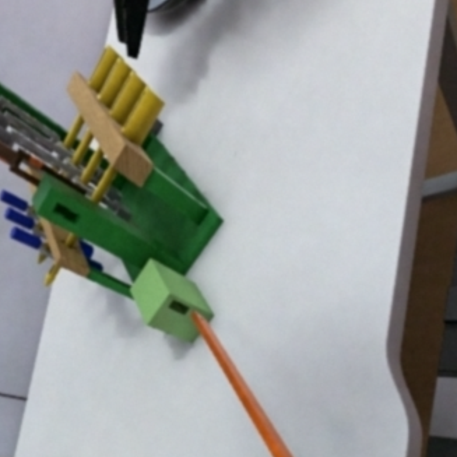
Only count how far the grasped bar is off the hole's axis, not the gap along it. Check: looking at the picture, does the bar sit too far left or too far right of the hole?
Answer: Too far right

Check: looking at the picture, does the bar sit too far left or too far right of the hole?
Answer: Too far right

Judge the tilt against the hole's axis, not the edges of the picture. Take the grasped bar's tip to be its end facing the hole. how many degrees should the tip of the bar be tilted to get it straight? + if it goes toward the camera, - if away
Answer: +14°
